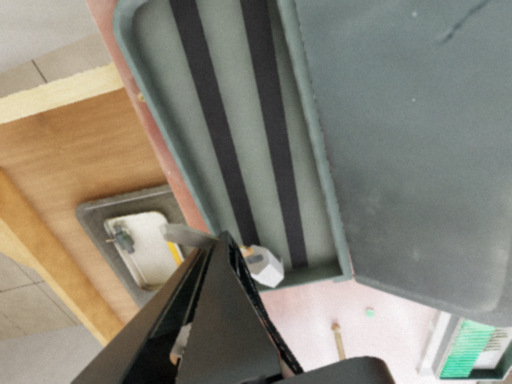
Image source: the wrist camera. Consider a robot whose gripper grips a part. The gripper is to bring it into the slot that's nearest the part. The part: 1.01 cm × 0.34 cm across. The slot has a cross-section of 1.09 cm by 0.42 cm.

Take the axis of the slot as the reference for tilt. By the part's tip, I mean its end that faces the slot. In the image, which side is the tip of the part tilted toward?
Left
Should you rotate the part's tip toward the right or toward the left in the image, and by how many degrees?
Toward the right, 3°
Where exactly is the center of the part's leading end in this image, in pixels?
(246, 253)
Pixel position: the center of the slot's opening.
(254, 259)
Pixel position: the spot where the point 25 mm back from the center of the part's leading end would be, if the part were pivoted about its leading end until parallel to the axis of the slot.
(229, 239)
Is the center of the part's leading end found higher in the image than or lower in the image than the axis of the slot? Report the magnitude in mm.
3.8 mm higher
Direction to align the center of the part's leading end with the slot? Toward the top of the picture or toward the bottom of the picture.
down
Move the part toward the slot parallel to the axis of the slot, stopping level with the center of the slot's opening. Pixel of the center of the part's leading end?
(247, 254)
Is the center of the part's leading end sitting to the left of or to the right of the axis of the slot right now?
left
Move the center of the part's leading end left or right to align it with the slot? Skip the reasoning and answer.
right
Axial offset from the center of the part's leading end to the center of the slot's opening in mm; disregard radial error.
1.3 mm
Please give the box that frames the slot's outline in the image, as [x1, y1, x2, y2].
[246, 254, 263, 264]
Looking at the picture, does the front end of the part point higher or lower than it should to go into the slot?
higher
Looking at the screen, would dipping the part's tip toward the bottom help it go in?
Yes
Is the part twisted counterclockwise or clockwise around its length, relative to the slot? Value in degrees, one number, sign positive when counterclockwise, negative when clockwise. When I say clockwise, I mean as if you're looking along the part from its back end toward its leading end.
7
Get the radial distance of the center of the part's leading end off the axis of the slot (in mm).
6.3
